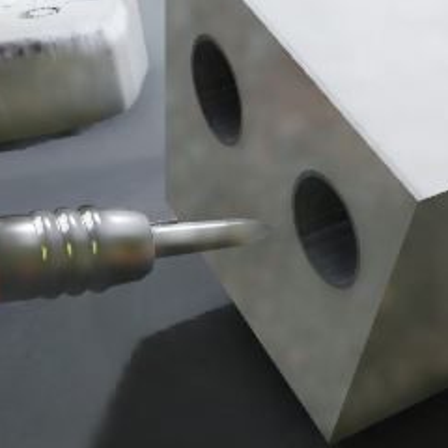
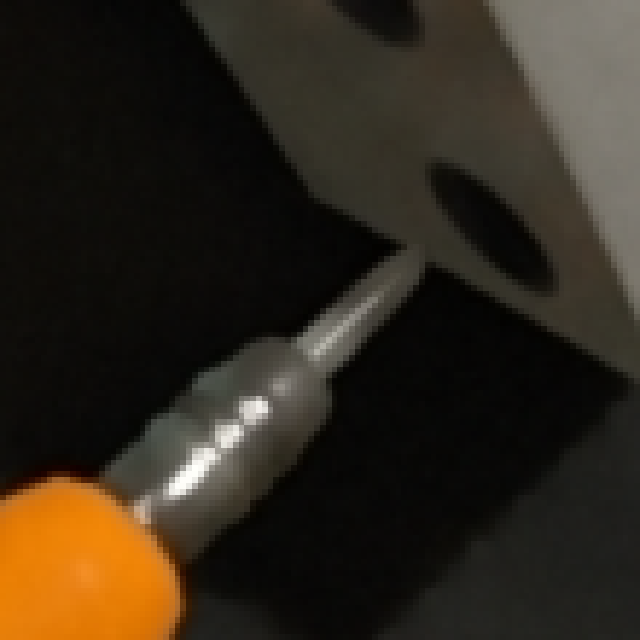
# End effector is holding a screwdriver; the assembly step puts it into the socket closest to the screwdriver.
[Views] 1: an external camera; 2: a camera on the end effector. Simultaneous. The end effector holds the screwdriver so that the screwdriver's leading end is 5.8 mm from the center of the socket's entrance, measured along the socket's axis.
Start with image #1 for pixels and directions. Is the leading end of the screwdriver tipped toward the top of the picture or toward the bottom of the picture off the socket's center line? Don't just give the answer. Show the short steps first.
Leading end at (269, 228)
20 mm back along its center line: (110, 247)
If it were straight, that would be at (118, 284)
The difference has a component of 37.8 px toward the top of the picture
At about 8.99 px/mm, that's 37.8 / 8.99 = 4.2 mm
Its tail end leans asin(4.2 / 20) = 12° that way, so its leading end points toward the bottom of the picture
Answer: down

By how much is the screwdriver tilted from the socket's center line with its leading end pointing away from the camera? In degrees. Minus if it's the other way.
3

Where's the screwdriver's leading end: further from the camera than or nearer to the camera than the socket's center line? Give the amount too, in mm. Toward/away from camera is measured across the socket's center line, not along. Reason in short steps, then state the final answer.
Image #1: leading end at (269, 228), socket at (324, 231)
Image #2: leading end at (427, 247), socket at (491, 228)
Let g be the gap along the axis, d the offset away from image #1's camera, and s the offset downward in image #1
s ≈ -2.6 mm
In image #1 it looks 6.1 mm out along the axis: 0.89 g + 0.46 d + 0.01 s = 6.1
In image #2 it looks -2.6 mm across the axis (down is positive): -0.98 d + 0.2 s = -2.6
Solving: g = 5.8 mm, d = 2.1 mm
Answer: 2.1 mm further
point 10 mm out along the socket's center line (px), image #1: (253, 258)
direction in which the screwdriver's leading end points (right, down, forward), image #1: [0.90, -0.17, 0.39]
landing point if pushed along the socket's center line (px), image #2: (474, 200)
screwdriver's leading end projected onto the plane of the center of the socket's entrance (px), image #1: (309, 214)

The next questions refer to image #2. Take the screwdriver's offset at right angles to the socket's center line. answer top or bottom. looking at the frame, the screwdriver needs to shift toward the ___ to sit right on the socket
bottom
